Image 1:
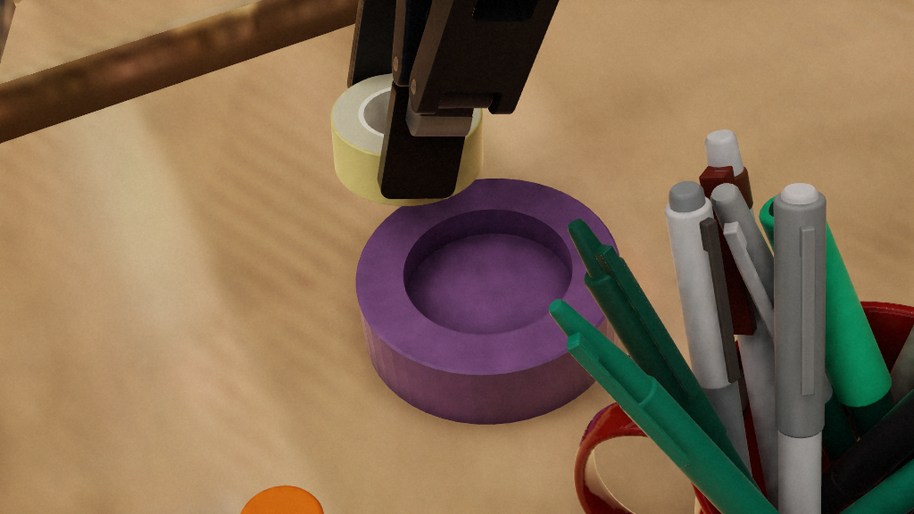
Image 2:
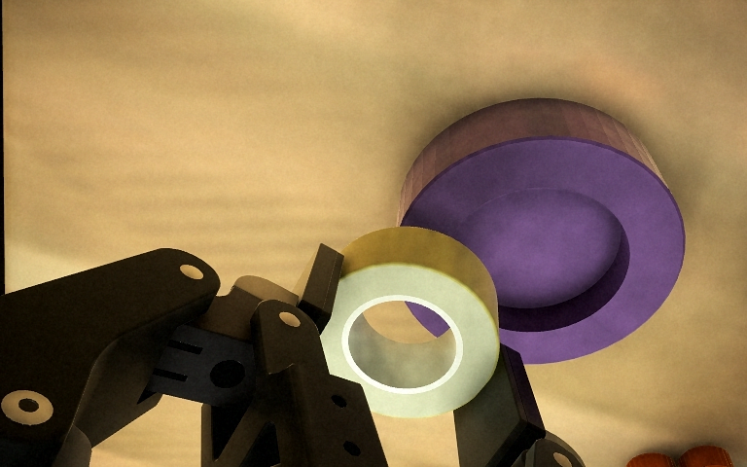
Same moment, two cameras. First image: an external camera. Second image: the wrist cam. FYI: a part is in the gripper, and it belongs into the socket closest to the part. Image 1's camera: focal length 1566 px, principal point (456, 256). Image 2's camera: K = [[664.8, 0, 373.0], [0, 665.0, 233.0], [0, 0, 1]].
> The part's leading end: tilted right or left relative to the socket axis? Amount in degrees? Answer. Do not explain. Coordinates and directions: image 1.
4° left
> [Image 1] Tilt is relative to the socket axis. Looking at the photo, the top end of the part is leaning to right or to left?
right
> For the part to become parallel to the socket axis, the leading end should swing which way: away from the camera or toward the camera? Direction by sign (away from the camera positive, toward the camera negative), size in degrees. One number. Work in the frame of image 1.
7
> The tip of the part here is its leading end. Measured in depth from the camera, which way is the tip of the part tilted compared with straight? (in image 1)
Toward the camera
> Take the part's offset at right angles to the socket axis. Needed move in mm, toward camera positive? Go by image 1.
28.7 mm
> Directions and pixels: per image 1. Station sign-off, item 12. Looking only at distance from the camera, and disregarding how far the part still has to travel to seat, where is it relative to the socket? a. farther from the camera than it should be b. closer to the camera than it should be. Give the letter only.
a
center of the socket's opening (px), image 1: (487, 269)
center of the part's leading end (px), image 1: (409, 161)
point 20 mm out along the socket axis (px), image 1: (483, 223)
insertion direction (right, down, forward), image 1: [0.08, 0.68, 0.73]
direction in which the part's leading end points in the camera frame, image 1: [0.02, 0.77, 0.64]
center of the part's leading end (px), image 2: (408, 303)
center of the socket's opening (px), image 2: (535, 265)
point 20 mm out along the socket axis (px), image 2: (544, 312)
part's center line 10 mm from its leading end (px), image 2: (405, 326)
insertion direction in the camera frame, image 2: [0.08, -0.57, 0.82]
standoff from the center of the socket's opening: 20.9 mm
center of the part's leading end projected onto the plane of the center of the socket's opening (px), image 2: (411, 255)
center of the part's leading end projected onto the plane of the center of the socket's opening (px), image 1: (415, 210)
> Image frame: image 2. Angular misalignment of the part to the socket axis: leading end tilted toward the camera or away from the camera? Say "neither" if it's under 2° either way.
away
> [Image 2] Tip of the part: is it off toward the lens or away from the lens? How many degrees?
Away from the lens, 7°
